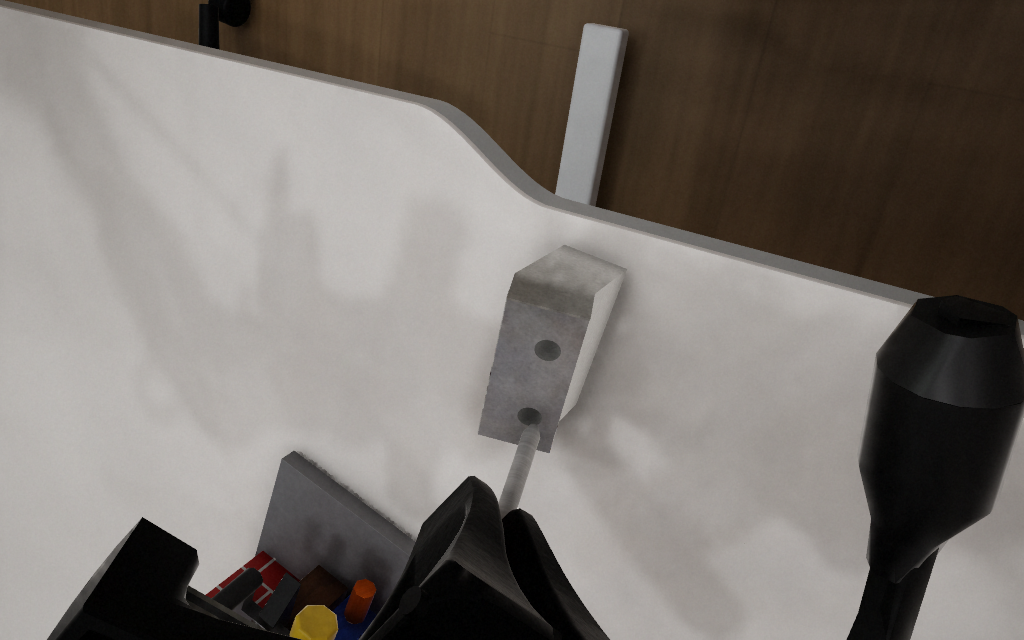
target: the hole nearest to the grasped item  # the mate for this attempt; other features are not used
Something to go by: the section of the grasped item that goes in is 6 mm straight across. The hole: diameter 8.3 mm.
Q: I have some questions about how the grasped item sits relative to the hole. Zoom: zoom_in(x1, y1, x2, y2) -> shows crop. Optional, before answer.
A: zoom_in(460, 380, 600, 520)
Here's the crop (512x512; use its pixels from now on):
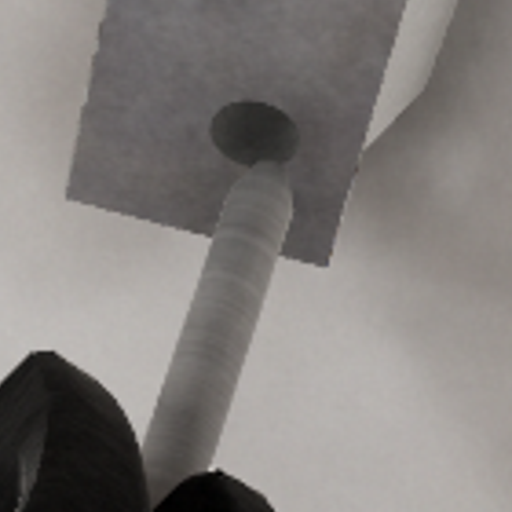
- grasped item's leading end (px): [272, 168]
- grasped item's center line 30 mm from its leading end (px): [180, 443]
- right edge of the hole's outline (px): [299, 145]
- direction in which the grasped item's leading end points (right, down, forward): [0.27, -0.66, 0.70]
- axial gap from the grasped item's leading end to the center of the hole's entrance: 4 mm
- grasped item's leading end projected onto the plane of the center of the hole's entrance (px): [278, 141]
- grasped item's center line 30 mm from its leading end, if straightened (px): [212, 421]
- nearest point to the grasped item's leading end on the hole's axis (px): [248, 161]
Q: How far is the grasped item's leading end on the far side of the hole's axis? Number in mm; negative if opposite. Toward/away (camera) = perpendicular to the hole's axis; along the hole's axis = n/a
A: 0
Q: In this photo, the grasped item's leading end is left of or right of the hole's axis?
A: right
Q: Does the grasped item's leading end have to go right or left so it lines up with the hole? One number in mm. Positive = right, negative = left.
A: -2
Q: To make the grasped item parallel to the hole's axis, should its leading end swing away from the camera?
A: yes
